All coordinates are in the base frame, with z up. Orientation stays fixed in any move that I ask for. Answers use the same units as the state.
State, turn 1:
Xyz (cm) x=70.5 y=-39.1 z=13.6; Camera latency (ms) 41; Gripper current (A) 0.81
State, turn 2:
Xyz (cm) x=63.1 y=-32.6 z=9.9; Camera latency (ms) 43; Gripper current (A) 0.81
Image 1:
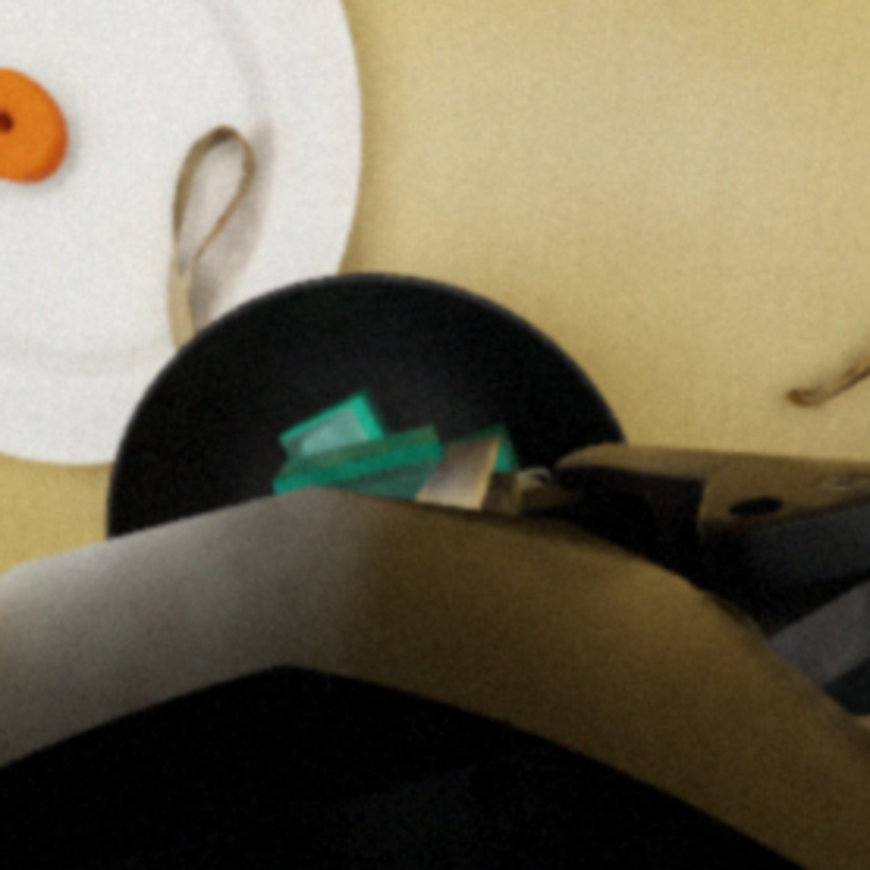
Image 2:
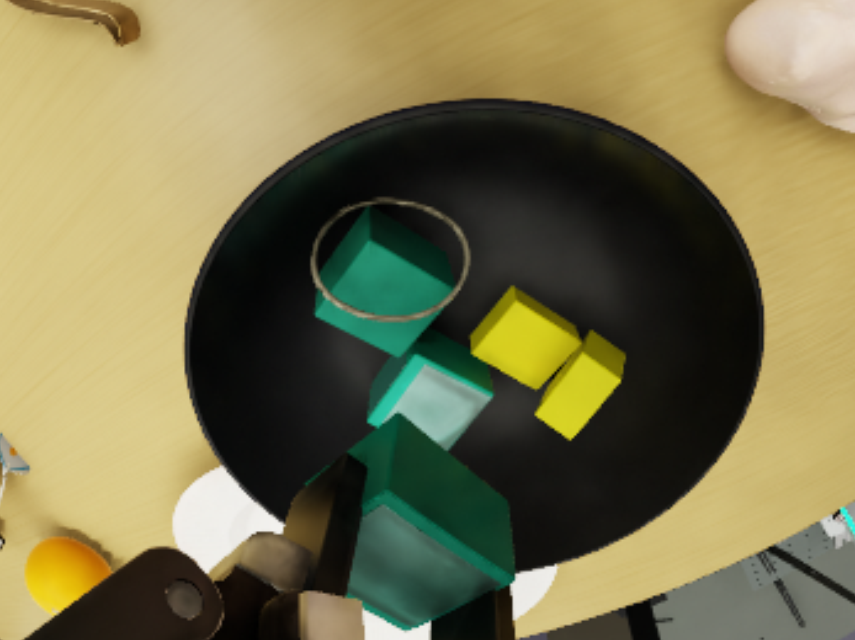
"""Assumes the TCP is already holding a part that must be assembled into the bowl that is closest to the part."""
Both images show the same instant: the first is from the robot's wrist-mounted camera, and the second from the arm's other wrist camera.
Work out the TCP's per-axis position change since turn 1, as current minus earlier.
x=-7.4 y=6.5 z=-3.7

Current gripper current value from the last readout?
0.81 A
